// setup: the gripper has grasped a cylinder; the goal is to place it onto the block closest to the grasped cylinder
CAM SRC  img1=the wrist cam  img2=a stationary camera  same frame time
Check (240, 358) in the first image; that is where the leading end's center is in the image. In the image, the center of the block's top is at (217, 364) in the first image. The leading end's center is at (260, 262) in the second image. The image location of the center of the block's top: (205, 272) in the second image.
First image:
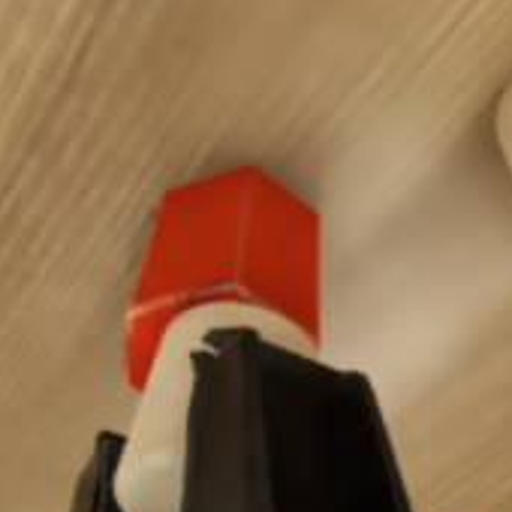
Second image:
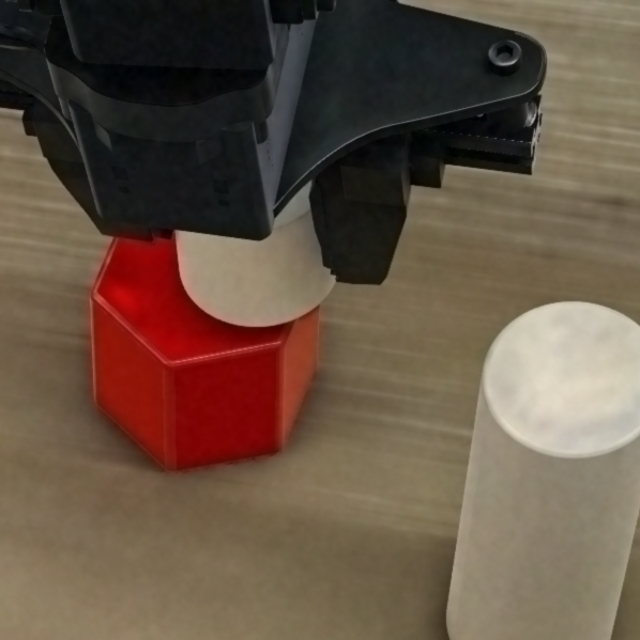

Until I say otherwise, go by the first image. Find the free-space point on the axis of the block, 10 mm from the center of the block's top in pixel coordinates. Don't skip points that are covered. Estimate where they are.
(211, 407)
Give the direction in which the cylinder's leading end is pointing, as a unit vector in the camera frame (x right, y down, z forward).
[0.18, -0.54, 0.82]
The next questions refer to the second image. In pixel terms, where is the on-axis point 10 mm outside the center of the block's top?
(205, 242)
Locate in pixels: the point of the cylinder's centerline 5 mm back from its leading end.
(258, 246)
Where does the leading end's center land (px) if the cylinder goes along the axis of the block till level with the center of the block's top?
(260, 279)
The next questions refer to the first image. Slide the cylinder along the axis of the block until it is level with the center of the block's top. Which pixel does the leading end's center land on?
(243, 334)
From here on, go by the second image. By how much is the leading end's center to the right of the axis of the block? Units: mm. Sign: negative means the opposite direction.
9.9
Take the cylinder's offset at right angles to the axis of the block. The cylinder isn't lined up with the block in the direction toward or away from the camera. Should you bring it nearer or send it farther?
Farther
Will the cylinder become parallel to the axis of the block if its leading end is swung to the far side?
yes
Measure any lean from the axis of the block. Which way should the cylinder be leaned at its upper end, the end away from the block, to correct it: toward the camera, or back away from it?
Toward the camera
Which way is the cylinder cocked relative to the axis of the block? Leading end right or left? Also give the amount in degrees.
right, 3 deg
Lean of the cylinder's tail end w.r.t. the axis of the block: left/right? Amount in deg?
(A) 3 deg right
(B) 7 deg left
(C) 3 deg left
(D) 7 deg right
C
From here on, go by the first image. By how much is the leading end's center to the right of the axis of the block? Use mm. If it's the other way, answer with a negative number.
4.2
